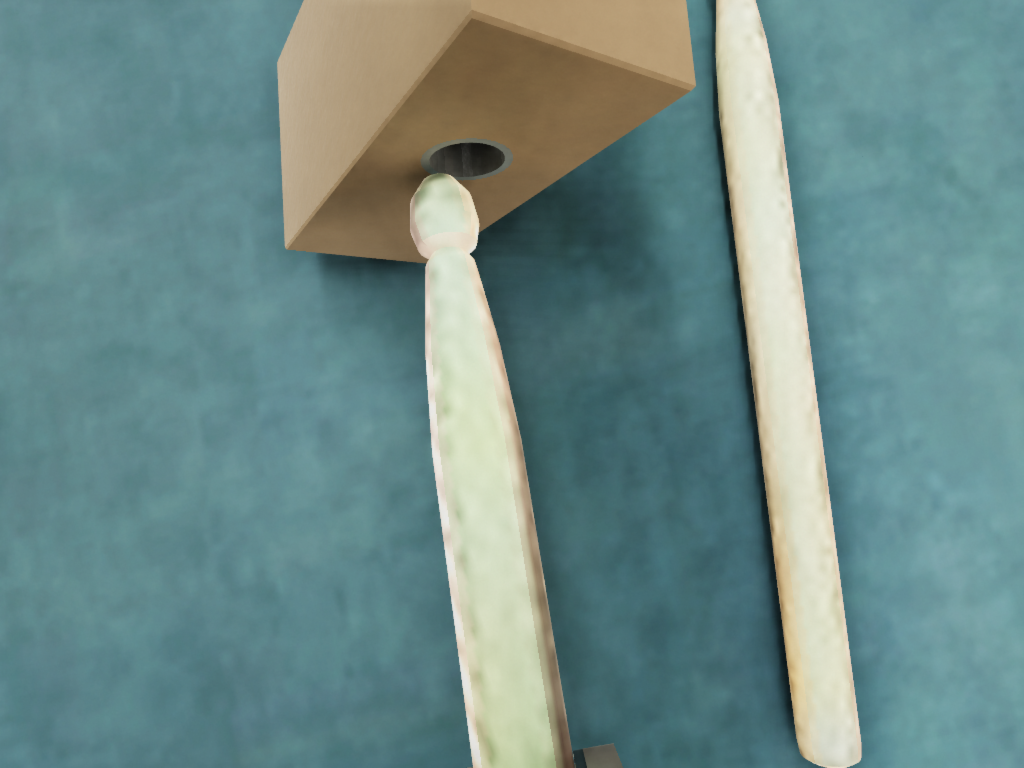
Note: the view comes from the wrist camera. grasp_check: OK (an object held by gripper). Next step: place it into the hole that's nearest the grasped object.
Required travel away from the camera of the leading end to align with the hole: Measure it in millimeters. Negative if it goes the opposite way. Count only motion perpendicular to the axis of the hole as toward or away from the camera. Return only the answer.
-3

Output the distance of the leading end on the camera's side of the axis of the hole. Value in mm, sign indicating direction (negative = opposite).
-3

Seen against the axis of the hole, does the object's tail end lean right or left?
right

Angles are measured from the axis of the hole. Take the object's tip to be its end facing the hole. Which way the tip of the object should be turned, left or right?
It should be turned to the right.

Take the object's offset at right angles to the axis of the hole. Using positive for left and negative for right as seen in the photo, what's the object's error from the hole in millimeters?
+6 mm

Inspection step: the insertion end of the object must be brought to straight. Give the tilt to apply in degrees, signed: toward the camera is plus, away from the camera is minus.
9.8°

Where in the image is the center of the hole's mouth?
(467, 160)

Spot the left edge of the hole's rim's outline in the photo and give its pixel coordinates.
(428, 162)

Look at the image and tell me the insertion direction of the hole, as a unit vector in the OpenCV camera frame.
[-0.08, -0.99, 0.11]

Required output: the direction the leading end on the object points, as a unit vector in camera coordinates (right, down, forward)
[-0.16, -0.95, 0.27]

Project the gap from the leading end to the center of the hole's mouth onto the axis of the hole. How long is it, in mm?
1 mm

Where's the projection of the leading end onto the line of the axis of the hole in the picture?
(467, 167)

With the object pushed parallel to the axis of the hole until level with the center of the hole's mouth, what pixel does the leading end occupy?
(436, 169)
